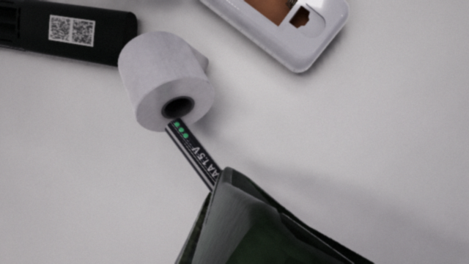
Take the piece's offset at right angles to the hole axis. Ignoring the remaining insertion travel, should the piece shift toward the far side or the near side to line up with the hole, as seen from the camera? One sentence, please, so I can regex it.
It should shift toward the near side.
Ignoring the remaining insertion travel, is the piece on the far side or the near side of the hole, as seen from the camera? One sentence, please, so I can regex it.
It is on the far side.
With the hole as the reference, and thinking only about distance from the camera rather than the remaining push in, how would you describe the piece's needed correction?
Closer to the camera
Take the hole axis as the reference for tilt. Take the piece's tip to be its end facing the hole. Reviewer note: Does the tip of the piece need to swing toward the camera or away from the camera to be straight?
The tip needs to swing 9° away from the camera.
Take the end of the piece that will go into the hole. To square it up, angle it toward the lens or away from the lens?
Away from the lens
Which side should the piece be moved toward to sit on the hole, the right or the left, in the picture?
right
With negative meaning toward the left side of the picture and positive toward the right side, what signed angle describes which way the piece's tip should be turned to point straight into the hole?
+12°
